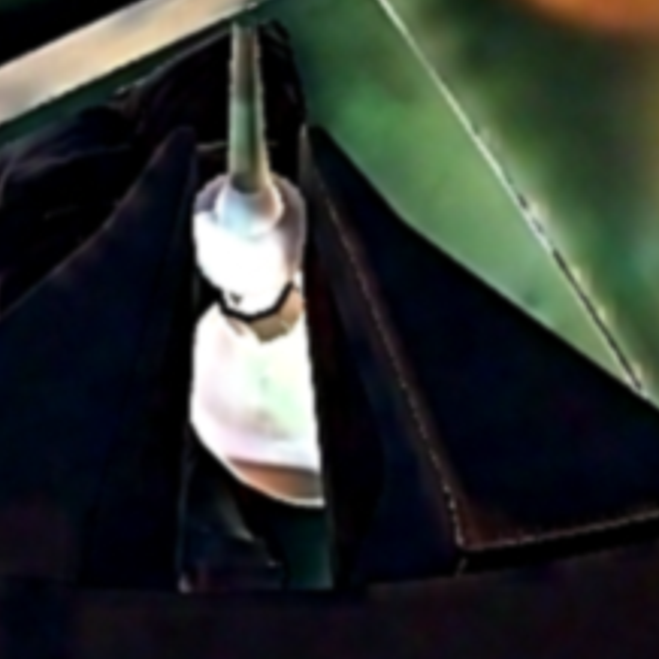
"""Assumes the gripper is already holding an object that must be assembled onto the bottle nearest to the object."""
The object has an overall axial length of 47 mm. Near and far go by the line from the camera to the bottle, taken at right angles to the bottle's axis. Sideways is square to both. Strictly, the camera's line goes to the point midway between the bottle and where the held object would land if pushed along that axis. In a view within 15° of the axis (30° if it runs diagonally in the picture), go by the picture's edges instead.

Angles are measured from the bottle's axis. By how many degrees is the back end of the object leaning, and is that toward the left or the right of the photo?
13°, toward the right.
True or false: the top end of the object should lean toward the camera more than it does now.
False
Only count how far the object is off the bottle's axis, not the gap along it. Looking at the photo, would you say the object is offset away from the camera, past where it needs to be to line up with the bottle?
Yes
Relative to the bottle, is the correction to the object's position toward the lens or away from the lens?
Toward the lens
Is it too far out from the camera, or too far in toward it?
Too far out from the camera, 4.3 mm.
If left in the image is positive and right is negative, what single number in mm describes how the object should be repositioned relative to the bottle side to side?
+2.3 mm
